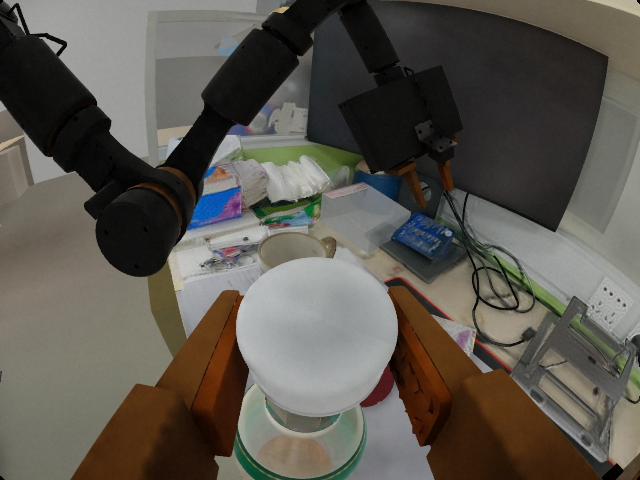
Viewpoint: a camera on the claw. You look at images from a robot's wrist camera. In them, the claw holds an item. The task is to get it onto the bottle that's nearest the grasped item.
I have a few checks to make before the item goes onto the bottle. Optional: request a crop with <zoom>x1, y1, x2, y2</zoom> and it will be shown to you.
<zoom>210, 260, 430, 480</zoom>
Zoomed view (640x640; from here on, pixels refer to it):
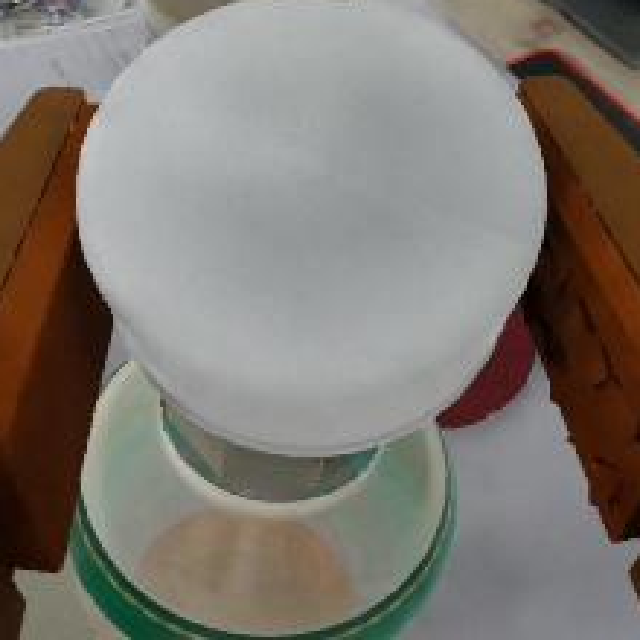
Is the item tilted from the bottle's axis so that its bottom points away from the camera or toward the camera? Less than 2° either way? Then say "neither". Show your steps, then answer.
If it were straight, the item would be seen about 34° from end-on
It's seen about 23° from end-on
Its top leans 34 - 23 = 11° toward the camera, so its bottom points away from the camera
=> Away
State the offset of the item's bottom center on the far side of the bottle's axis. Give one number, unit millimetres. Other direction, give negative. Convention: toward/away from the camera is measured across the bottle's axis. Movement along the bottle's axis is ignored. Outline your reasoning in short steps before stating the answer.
Bottom at [310, 264], bottle at [280, 363]
Gap along the axis ≈ 26.4 mm
Pushed straight on, it lands at [283, 400]
Its miss has a component of 35.5 px toward the camera
Scale that way ≈ 8.33 px/mm
Offset = 35.5 / 8.33 = 4.3 mm
=> -4.3
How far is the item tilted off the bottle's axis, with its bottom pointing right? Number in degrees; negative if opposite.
4
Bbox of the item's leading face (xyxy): [112, 102, 507, 457]
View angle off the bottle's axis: 27°
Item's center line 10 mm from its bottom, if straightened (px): [325, 182]
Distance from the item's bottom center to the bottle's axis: 4.4 mm
